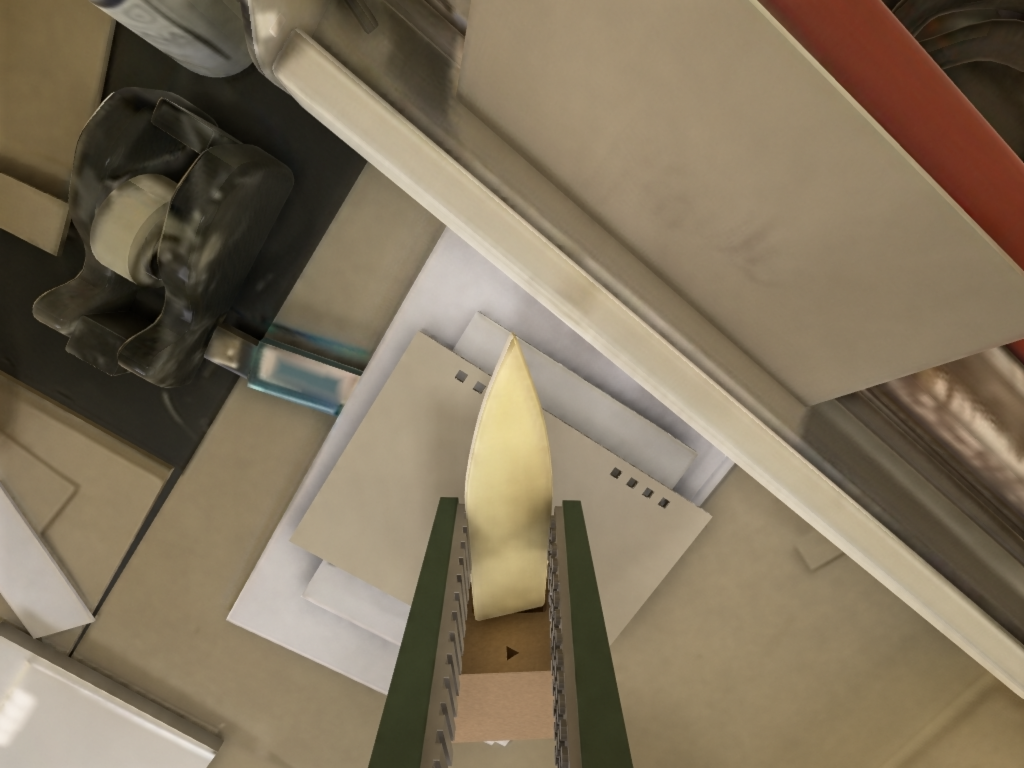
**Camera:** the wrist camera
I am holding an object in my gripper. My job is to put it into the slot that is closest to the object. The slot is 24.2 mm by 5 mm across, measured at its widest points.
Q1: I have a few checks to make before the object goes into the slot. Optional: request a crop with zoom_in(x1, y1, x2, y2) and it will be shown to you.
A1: zoom_in(350, 330, 690, 670)
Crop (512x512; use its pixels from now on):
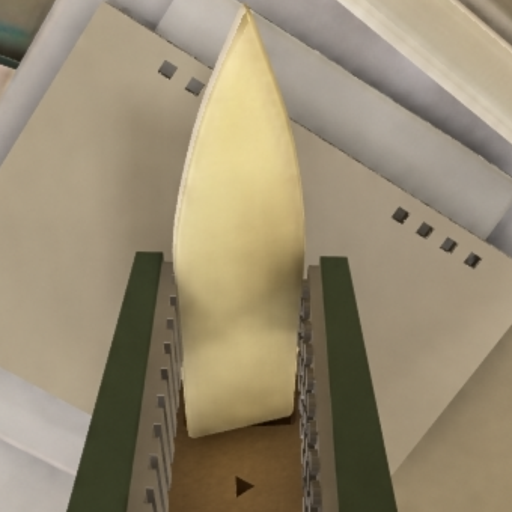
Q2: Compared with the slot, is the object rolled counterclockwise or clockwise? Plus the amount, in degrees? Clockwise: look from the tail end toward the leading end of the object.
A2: counterclockwise, 12.1°
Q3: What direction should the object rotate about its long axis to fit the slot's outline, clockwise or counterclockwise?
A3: clockwise
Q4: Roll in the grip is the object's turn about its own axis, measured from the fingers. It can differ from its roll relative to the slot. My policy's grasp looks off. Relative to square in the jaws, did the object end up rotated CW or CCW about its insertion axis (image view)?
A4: CCW
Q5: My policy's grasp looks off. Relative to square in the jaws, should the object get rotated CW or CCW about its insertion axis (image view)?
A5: CW
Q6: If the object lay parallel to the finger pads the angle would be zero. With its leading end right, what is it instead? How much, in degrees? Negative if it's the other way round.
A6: +0.2
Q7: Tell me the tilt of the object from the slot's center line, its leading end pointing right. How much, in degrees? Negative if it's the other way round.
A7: -1.0
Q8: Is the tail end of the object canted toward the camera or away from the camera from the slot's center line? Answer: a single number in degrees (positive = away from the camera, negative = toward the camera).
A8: -3.5
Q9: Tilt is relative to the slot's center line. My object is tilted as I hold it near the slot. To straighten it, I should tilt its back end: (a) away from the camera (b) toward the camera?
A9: a
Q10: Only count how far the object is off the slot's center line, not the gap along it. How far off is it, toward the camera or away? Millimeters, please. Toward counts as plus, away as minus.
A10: +1.6 mm
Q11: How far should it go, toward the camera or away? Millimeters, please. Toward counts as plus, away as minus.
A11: -1.6 mm
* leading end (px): [240, 421]
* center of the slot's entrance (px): [240, 416]
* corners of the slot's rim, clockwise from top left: [184, 407], [295, 403], [297, 424], [183, 429]
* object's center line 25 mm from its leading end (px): [240, 348]
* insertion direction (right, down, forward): [0.02, 0.86, 0.51]
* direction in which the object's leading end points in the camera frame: [0.00, 0.83, 0.56]
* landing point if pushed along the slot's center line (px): [240, 422]
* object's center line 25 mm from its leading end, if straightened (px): [238, 341]
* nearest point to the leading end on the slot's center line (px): [240, 414]
